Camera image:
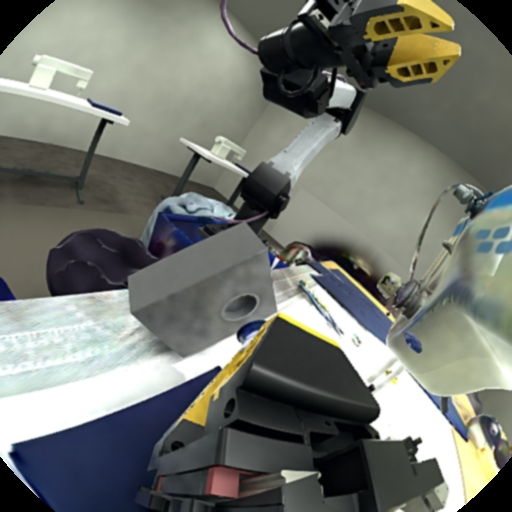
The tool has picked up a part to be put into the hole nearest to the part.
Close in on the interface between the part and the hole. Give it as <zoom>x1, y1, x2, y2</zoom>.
<zoom>200, 260, 310, 370</zoom>
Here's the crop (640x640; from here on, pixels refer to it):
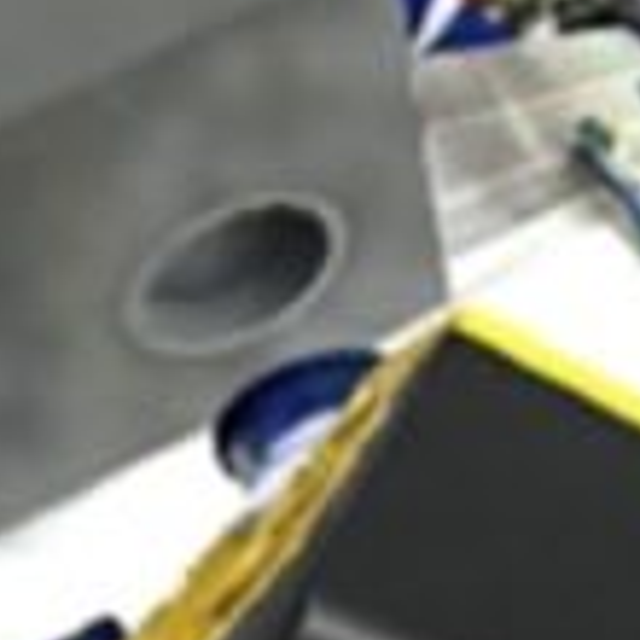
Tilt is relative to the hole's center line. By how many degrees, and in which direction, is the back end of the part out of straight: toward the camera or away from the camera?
7°, toward the camera
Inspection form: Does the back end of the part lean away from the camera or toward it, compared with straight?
The back end leans 7° toward the camera.
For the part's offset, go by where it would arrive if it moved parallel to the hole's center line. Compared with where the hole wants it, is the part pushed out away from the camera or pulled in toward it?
Pulled in
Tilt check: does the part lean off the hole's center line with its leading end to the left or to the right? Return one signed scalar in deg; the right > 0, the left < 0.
7
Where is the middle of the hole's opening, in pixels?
[237, 278]
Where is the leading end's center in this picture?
[316, 418]
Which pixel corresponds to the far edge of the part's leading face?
[342, 466]
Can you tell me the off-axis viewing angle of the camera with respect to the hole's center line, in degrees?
57 degrees
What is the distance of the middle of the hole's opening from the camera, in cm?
15.1 cm
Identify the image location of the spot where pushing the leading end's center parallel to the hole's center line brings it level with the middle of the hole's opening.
[223, 252]
